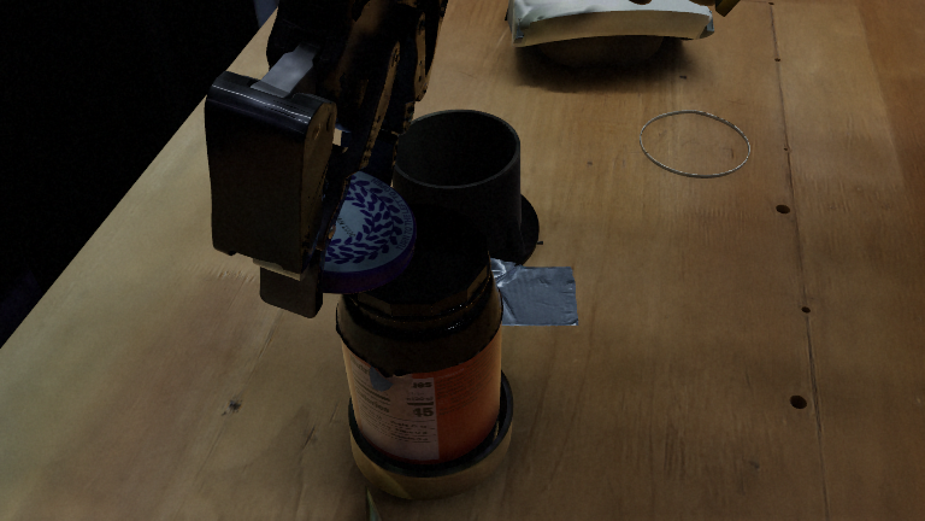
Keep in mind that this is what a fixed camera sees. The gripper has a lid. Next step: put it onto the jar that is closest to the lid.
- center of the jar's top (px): [415, 251]
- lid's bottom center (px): [330, 232]
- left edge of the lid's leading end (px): [241, 226]
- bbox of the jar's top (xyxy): [342, 203, 487, 304]
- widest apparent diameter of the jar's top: 145 px
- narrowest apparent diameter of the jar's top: 100 px
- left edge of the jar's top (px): [340, 260]
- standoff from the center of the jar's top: 15.8 mm
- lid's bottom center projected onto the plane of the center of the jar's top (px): [335, 261]
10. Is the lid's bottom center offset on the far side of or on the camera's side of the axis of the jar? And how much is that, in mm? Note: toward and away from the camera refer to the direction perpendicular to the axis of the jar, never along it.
0.3 mm to the camera's side
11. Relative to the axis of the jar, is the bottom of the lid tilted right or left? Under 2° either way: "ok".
left
